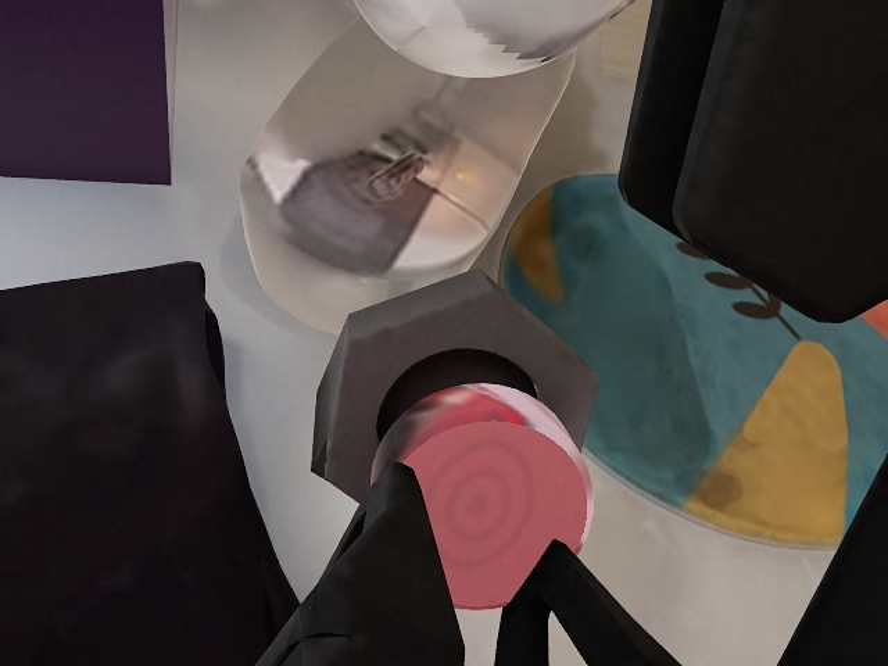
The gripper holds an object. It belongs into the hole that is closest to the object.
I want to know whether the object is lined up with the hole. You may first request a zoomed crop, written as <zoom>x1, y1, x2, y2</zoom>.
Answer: <zoom>300, 240, 670, 610</zoom>
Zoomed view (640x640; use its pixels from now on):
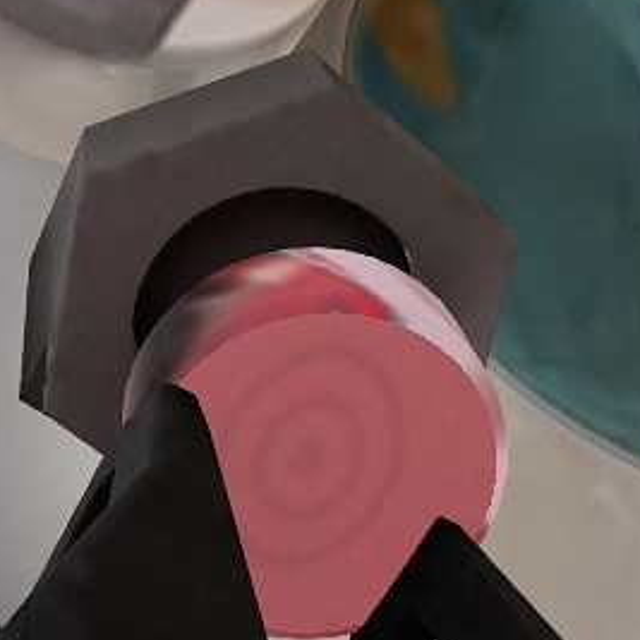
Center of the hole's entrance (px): (280,328)
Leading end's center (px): (300,409)
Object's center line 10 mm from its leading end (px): (311,446)
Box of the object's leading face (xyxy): [124, 244, 473, 562]
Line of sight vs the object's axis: 28°
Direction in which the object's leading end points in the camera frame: [-0.10, -0.29, 0.95]
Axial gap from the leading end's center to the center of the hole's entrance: 40.3 mm
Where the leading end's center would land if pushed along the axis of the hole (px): (266,294)
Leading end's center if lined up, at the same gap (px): (318,449)
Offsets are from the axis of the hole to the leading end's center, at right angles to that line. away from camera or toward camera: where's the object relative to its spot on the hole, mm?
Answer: toward camera, 6.5 mm
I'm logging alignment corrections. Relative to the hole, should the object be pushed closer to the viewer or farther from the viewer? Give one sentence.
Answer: It should be pushed farther from the viewer.
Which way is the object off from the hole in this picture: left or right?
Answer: left
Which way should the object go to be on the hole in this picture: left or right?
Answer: right
